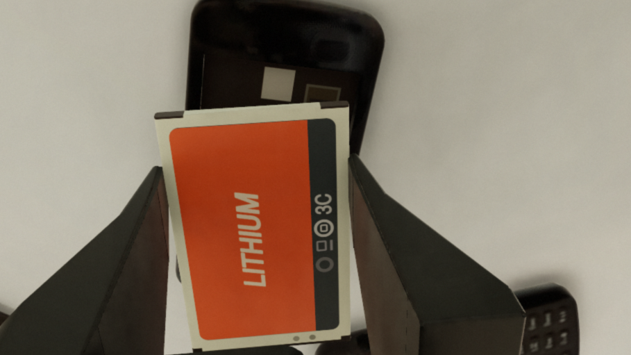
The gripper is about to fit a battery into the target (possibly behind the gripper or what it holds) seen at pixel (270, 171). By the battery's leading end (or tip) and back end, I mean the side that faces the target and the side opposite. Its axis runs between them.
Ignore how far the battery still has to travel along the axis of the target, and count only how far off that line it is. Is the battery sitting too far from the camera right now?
No
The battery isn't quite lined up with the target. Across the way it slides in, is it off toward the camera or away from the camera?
toward
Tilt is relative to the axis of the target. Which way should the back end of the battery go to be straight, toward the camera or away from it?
Away from the camera, by 5°.
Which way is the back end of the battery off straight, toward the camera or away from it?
Toward the camera, by 5°.
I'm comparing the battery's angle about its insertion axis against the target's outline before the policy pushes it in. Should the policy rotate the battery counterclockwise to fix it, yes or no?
No.
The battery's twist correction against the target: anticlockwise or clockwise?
The twist correction is clockwise.
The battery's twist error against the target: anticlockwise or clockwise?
The twist error is anticlockwise.
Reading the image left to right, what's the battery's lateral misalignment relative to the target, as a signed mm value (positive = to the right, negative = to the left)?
-3.0 mm
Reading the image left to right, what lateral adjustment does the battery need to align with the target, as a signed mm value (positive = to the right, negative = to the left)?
+3.0 mm
